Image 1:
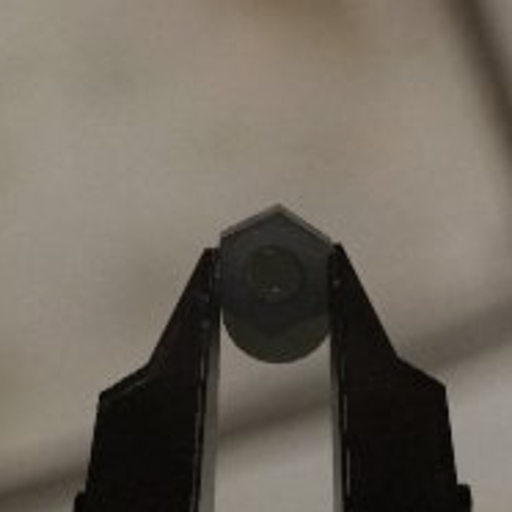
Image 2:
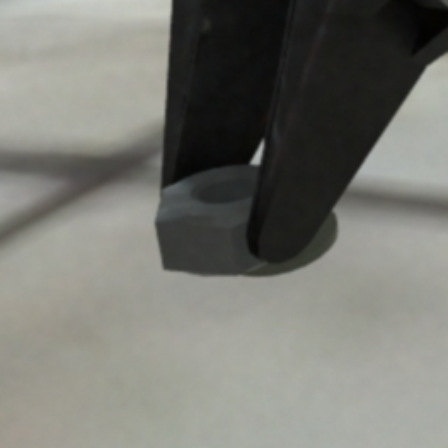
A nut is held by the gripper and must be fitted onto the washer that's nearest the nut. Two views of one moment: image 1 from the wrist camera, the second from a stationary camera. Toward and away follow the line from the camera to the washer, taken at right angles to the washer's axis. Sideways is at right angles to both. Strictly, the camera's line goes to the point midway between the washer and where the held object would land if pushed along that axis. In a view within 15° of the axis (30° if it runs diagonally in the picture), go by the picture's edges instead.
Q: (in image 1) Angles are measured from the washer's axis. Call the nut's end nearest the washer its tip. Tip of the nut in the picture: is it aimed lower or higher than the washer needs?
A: higher
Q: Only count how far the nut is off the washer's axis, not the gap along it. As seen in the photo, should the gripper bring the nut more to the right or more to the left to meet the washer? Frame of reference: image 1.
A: It should bring it more to the right.
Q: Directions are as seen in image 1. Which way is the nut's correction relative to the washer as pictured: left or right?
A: Right
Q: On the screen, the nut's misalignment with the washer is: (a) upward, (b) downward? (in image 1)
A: (a) upward
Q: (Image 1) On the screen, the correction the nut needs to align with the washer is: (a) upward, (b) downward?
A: (b) downward
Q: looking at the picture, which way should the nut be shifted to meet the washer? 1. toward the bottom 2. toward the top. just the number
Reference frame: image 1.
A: 1
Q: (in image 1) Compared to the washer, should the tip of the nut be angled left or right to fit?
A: Right.
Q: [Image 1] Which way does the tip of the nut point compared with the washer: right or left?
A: Left
